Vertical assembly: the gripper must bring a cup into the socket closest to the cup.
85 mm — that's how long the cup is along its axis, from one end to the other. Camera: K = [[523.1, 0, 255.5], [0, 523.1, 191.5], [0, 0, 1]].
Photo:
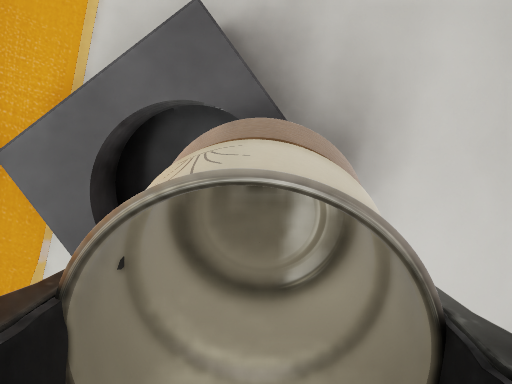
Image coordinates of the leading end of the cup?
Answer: [262, 212]
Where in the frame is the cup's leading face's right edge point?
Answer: [351, 213]
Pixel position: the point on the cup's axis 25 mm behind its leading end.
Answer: [258, 241]
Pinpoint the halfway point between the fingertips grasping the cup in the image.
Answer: [255, 251]
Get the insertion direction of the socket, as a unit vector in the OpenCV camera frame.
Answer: [0.03, -0.11, 0.99]
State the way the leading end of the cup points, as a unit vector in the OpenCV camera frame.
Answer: [0.05, -0.32, 0.95]
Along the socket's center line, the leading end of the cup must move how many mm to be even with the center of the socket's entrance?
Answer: Unclear from nearly end-on: probably 3 to 24 mm. A look from the side would settle it.
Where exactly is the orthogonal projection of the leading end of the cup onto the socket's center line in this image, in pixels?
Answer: [174, 200]
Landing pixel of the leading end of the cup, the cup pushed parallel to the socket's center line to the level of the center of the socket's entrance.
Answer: [262, 205]
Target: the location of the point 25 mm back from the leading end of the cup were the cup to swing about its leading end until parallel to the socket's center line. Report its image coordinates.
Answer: [260, 224]
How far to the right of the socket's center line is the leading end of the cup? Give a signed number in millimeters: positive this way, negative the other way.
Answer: 30.7
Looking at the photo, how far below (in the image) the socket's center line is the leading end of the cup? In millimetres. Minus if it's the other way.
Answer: 4.0
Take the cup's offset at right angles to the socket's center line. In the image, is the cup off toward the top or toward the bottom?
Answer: Bottom
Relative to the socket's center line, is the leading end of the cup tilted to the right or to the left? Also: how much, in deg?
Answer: 1 degree right
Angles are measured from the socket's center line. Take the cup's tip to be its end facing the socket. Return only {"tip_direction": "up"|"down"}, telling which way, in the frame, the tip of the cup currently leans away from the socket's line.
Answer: {"tip_direction": "up"}
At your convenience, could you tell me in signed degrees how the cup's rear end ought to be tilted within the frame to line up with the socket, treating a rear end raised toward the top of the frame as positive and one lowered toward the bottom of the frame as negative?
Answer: +12°
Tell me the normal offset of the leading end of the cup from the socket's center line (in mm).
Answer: 31.0
